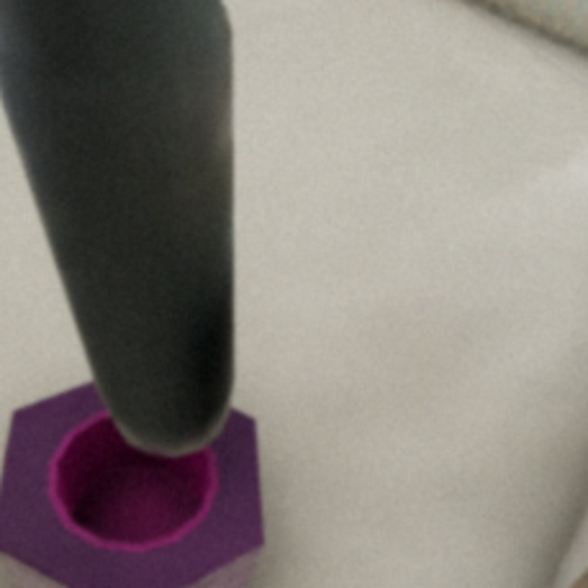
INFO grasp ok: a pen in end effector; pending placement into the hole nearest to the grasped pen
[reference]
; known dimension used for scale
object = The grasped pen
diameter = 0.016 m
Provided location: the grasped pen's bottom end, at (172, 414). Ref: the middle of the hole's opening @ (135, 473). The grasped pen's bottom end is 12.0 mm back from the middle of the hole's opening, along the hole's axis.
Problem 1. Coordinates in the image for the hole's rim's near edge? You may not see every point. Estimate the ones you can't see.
(136, 543)

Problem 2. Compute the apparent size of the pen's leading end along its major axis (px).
114 px

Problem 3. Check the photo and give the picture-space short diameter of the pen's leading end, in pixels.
89 px

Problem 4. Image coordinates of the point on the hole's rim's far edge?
(134, 411)

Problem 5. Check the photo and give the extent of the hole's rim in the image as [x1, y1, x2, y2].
[56, 412, 209, 543]

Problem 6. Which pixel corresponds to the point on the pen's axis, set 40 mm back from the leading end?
(114, 63)

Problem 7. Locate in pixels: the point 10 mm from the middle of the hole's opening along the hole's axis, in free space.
(131, 435)

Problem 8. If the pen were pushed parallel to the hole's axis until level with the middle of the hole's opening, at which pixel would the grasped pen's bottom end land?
(171, 461)

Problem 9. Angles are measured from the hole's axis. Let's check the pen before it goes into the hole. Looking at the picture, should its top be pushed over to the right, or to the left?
Right

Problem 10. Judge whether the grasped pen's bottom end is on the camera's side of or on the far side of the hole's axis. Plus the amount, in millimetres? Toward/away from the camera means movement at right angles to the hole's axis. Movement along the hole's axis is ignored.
Far side, 1.8 mm

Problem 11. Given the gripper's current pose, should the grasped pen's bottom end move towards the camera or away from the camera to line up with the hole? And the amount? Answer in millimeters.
Towards, 1.8 mm

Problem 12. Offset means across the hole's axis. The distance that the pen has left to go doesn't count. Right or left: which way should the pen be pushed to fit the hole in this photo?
It should be pushed to the left.

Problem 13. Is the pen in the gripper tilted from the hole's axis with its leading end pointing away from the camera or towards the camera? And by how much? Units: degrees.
Towards, 2°
